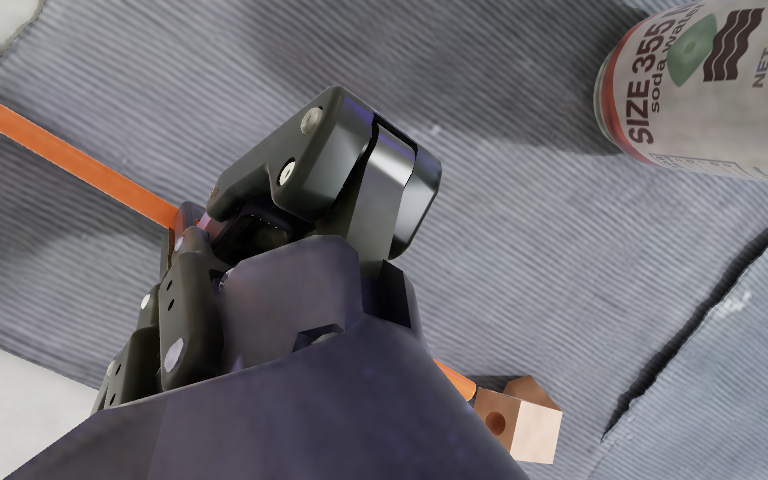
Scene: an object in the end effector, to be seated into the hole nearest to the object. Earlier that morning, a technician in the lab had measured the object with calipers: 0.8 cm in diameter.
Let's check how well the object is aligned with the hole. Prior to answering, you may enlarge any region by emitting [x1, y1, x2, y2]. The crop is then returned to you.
[390, 320, 520, 450]
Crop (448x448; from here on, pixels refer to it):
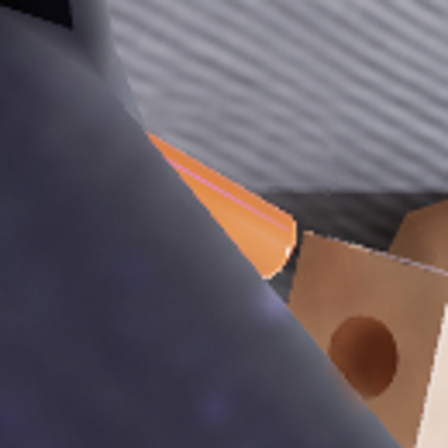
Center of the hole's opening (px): (362, 356)
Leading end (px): (275, 247)
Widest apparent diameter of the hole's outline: 84 px
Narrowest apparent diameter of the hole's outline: 69 px
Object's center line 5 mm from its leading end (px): (241, 227)
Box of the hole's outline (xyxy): [328, 314, 398, 398]
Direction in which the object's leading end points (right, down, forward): [0.83, 0.52, 0.19]
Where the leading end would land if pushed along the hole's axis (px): (343, 265)

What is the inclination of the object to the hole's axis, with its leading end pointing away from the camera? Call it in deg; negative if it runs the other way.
-27

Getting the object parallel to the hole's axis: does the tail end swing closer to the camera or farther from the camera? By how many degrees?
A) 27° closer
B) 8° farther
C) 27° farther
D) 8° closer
A

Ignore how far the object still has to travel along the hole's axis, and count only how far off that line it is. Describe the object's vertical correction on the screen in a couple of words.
Move it down

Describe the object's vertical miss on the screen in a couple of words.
Too far up

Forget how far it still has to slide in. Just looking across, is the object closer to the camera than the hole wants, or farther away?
farther away

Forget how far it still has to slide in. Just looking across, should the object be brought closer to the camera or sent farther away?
closer

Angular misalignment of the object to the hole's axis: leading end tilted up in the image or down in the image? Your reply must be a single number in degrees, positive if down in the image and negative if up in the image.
15

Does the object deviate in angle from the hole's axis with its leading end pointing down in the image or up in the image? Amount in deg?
15° down
